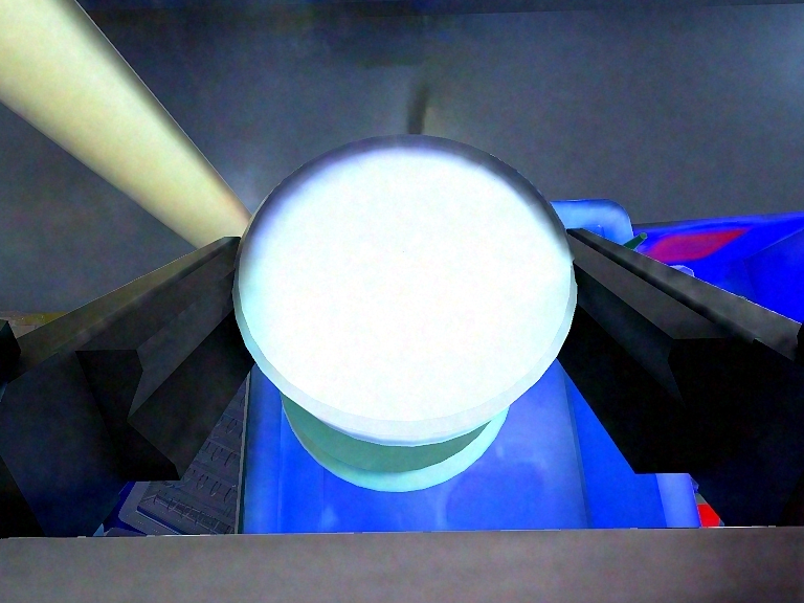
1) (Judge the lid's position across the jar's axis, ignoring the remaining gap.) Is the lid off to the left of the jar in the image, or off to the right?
It's off to the right.

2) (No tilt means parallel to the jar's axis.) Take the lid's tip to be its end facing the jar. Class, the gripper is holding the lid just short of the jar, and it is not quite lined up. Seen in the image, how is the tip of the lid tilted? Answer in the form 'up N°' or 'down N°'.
down 9°

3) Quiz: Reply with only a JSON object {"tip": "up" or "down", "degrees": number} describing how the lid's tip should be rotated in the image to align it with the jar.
{"tip": "up", "degrees": 9}

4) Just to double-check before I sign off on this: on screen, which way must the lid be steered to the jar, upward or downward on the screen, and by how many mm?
Downward, 9.4 mm
